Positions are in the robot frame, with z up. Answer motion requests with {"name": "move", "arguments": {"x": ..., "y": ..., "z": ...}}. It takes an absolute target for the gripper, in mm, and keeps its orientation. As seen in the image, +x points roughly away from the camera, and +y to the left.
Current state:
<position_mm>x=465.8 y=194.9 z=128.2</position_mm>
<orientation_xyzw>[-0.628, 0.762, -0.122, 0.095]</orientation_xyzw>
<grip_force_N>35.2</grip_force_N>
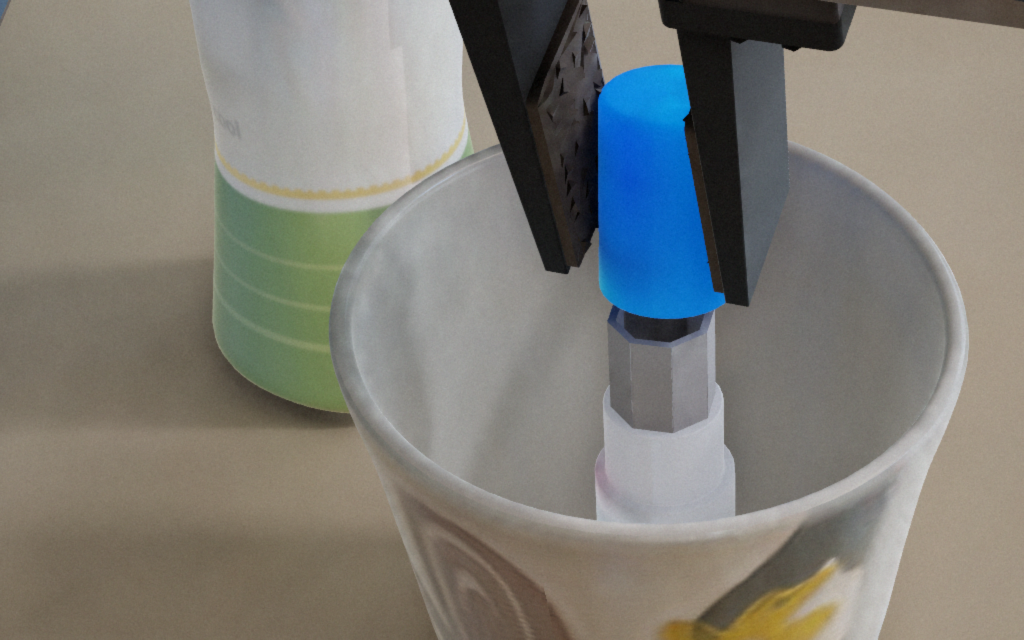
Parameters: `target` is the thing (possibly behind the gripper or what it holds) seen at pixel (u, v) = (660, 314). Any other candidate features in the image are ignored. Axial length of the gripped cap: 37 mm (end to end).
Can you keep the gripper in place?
{"name": "move", "arguments": {"x": 465.8, "y": 194.9, "z": 128.2}}
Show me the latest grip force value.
35.2 N
